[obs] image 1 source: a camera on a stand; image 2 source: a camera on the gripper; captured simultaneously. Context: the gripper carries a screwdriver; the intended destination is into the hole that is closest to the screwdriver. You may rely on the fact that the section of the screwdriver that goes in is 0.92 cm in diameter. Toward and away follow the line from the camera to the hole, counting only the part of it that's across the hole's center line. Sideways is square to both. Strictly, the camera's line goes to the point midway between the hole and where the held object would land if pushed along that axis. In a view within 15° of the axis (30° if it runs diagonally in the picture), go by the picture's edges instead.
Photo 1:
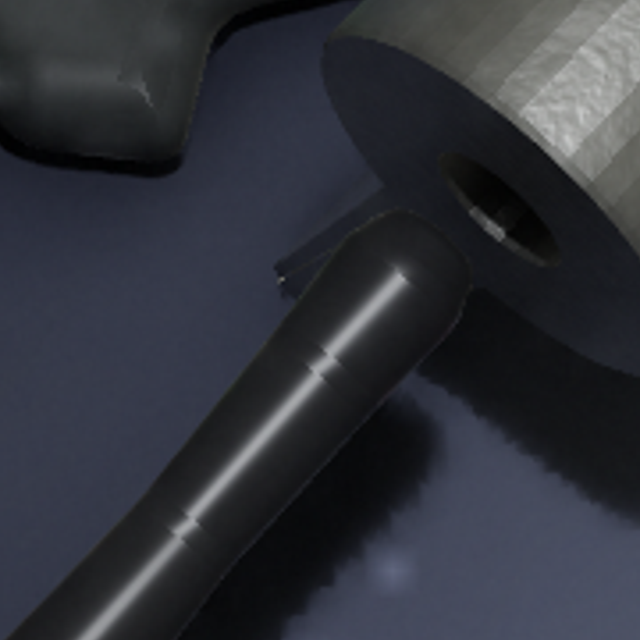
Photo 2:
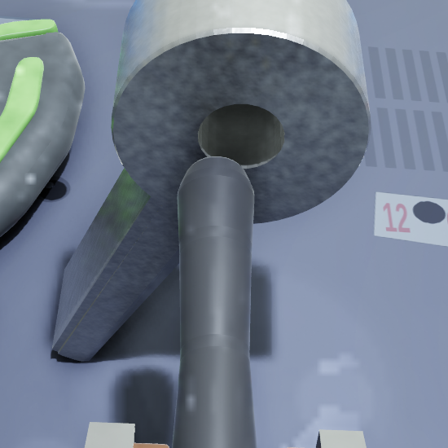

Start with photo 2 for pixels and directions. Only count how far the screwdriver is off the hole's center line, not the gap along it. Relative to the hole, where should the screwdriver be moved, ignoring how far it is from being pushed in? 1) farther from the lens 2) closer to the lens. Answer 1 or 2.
2
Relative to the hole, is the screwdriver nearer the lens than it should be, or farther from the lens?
Farther
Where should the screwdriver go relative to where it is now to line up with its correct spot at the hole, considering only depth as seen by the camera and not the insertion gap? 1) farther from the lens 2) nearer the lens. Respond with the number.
2
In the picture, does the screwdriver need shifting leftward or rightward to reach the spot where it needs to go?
It needs shifting rightward.
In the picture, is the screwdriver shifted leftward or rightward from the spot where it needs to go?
It's shifted leftward.
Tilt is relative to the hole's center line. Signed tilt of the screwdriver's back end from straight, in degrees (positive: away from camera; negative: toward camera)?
+6°
